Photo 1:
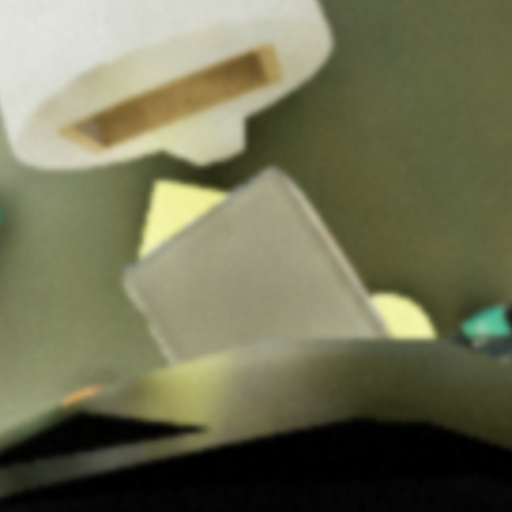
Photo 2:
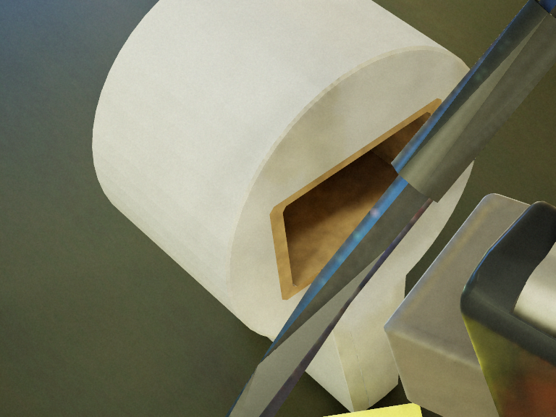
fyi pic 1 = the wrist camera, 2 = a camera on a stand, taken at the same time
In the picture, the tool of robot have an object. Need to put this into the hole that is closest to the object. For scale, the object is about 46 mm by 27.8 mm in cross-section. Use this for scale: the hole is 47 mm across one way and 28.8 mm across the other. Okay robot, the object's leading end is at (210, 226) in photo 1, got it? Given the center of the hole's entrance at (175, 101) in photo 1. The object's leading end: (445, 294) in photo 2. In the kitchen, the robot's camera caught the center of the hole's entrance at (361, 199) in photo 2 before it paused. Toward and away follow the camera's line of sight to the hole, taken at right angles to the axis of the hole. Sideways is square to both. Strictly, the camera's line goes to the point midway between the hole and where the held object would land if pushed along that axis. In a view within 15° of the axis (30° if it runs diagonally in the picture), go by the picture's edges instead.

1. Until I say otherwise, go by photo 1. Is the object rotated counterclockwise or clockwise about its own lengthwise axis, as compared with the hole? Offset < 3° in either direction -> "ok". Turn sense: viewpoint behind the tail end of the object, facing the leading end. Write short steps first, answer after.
Across its leading end, its midline runs from (140, 277) to (285, 175)
Matched to the hole, that would run from (136, 276) to (287, 177)
So it's rolled about 6° counterclockwise
Answer: Counterclockwise

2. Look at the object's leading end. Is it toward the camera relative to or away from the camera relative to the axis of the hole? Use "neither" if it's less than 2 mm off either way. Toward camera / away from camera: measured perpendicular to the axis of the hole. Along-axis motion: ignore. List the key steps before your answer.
Photo 1: leading end at (210, 226), hole at (175, 101)
Photo 2: leading end at (445, 294), hole at (361, 199)
Let g be the gap along the axis, d the offset away from photo 1's camera, and s the offset to the right in photo 1
s ≈ -2.2 mm
In photo 1 it looks 32.6 mm out along the axis: 0.95 g + 0.31 d = 32.6
In photo 2 it looks 5.4 mm across the axis (down is positive): 0.61 d - 0.79 s = 5.4
Solving: g = 32.4 mm, d = 6.0 mm
Answer: Away

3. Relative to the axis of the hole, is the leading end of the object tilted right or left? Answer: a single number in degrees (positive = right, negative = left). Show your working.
Leading end at (210, 226)
30 mm back along its center line: (273, 326)
If it were straight, that would be at (251, 338)
The difference has a component of 24.5 px right
At about 4.05 px/mm, that's 24.5 / 4.05 = 6.0 mm
Its tail end leans asin(6.0 / 30) = 12° that way, so its leading end points left
Answer: -12

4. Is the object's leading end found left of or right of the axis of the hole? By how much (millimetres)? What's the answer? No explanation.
Left, 2.2 mm

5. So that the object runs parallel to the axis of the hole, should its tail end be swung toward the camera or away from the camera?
Away
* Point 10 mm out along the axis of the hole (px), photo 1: (188, 137)
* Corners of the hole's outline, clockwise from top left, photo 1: (70, 126), (258, 49), (269, 83), (106, 148)
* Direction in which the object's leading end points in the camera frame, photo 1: [-0.53, -0.85, 0.06]
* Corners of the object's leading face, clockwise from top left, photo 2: (487, 188), (505, 265), (403, 400), (378, 326)
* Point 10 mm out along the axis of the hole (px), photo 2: (389, 221)
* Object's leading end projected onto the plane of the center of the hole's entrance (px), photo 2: (354, 221)
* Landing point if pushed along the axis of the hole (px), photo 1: (169, 111)

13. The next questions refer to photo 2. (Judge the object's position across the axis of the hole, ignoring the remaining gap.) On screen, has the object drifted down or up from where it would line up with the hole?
Down

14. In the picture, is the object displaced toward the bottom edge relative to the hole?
Yes
